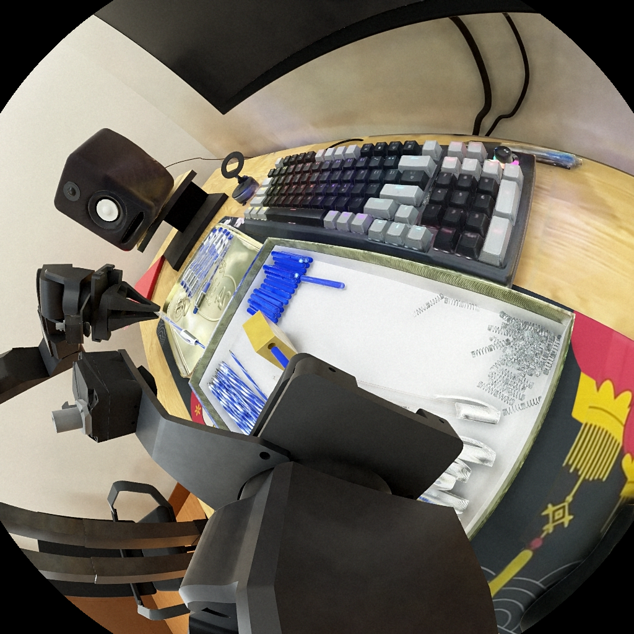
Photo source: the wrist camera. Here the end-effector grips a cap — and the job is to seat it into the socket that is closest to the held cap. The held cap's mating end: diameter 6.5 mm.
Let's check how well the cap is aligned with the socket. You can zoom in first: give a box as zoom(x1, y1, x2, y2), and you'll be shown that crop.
zoom(220, 300, 320, 400)
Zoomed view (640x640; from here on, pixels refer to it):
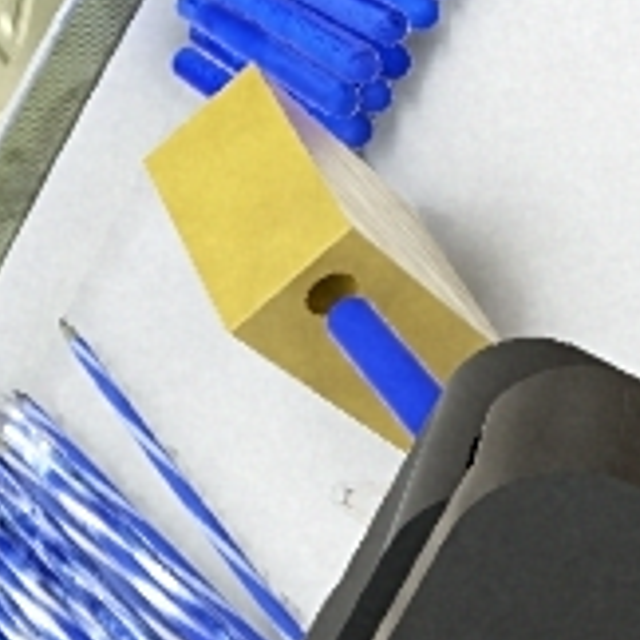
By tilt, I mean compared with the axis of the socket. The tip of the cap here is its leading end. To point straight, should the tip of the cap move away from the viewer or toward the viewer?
toward
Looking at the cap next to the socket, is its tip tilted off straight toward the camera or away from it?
Its tip is tilted off away from the camera.
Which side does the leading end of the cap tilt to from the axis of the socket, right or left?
left
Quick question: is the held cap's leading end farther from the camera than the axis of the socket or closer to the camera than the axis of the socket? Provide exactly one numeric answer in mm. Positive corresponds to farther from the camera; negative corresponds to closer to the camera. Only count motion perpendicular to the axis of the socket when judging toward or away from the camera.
-1.6
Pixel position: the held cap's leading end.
[348, 317]
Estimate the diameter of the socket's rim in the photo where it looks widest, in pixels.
56 px
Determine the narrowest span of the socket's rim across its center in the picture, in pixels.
38 px
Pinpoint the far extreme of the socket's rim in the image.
[341, 310]
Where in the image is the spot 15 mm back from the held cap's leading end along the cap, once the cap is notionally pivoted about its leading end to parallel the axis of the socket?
[396, 398]
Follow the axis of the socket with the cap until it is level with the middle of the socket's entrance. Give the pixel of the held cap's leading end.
[330, 285]
